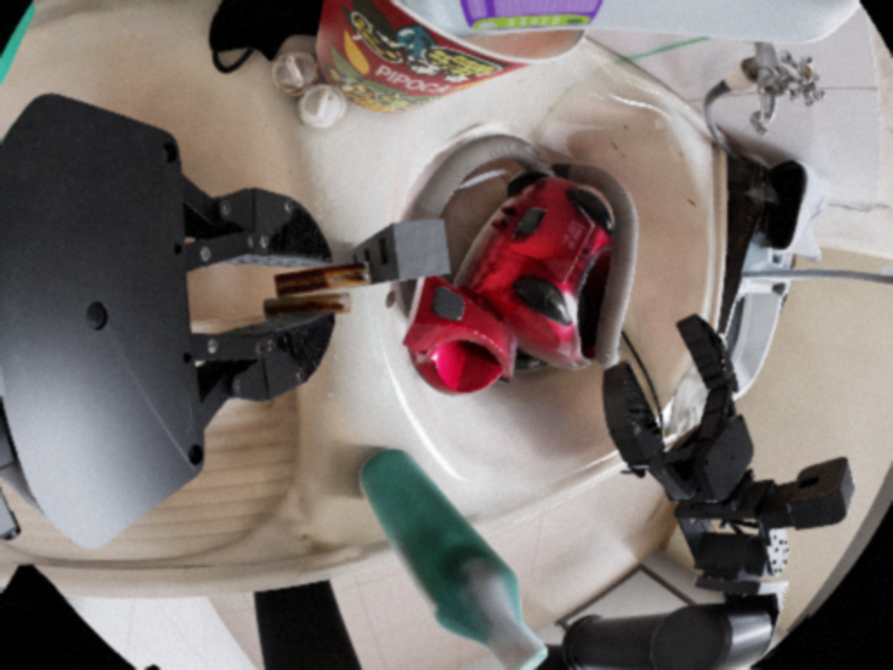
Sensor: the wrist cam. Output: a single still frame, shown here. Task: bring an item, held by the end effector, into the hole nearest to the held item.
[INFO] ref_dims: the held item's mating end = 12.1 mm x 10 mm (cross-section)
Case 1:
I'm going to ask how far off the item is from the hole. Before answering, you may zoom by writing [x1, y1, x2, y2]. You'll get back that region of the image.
[270, 210, 450, 390]
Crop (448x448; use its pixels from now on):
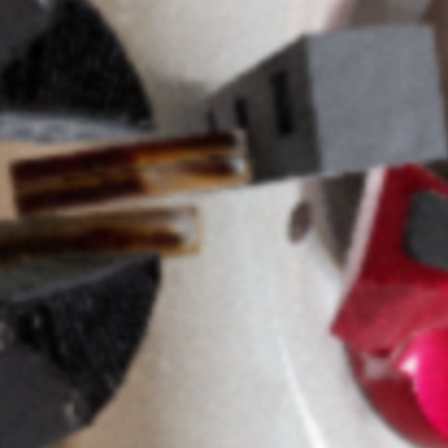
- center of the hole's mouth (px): (242, 121)
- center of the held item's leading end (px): (244, 157)
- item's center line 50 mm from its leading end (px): (28, 188)
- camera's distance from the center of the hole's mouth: 22.4 cm
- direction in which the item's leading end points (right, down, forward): [0.90, -0.17, 0.41]
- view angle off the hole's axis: 76°
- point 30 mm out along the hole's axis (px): (118, 138)
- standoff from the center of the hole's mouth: 2.5 mm
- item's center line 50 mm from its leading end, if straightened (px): (28, 190)
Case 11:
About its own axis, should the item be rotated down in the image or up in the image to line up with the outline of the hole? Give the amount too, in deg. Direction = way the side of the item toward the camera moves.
Hard to tell from this view: somewhere between 18° up and 22° down. I'd look again from closer, or from another side.
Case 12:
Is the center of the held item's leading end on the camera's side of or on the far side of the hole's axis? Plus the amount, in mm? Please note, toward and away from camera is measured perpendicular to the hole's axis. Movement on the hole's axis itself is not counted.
Can't tell exactly from this view: somewhere between 11.0 mm to the camera's side and 7.0 mm to the far side. A closer look or another angle would help.
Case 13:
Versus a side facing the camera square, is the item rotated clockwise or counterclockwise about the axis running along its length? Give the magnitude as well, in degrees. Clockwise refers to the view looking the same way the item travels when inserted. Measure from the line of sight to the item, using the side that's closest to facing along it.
Unclear from this view: somewhere between 0° and 39° counterclockwise. I'd look again from closer, or from another side.
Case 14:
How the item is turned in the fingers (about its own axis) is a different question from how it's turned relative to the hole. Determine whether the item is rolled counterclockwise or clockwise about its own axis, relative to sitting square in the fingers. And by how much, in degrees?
Unclear from this view: probably between 14° clockwise and 26° counterclockwise. A closer look or another angle would help.
